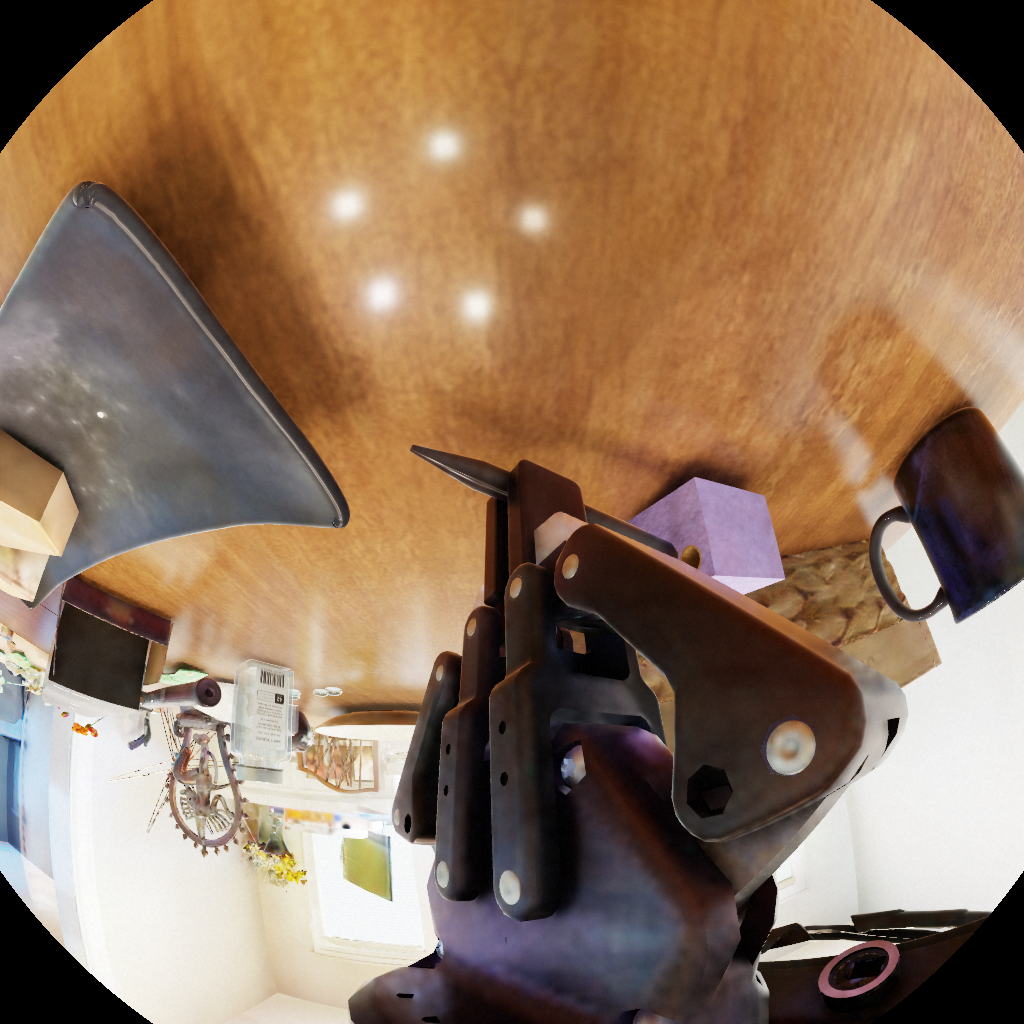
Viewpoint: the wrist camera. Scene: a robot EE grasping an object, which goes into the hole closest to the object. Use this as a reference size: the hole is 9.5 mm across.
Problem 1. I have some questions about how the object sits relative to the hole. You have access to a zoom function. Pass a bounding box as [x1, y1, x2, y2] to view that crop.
[590, 460, 730, 600]
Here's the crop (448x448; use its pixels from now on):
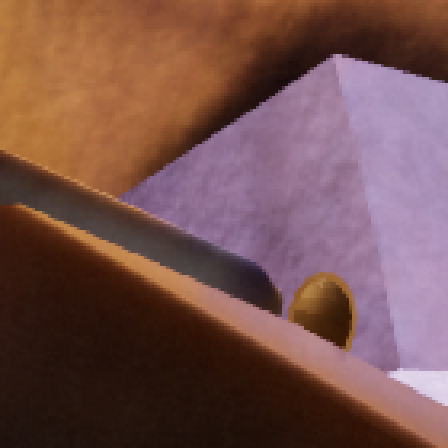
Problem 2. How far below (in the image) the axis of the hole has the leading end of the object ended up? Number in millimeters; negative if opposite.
-1.0
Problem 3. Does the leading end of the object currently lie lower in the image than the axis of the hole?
no
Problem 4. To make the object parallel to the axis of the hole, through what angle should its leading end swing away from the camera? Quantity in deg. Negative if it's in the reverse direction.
-3
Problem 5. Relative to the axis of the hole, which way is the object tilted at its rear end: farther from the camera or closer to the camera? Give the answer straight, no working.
closer
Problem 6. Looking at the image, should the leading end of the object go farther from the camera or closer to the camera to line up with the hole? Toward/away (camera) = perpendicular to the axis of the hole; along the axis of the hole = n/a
closer
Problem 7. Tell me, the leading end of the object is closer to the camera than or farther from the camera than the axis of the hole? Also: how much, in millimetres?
6.9 mm farther
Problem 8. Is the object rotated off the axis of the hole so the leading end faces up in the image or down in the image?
down
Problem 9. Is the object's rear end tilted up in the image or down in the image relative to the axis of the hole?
up
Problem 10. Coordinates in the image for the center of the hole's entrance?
(321, 321)
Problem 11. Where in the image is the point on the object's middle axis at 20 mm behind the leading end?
(148, 257)
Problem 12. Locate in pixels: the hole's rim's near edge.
(351, 324)
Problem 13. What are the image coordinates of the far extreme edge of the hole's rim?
(292, 318)
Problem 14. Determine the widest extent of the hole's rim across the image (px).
84
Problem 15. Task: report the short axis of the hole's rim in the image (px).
58
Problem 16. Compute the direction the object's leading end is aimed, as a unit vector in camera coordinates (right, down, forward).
[0.86, 0.33, 0.40]
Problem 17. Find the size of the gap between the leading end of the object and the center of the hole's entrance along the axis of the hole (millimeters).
2.6
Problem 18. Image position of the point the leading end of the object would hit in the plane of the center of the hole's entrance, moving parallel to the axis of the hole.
(281, 309)
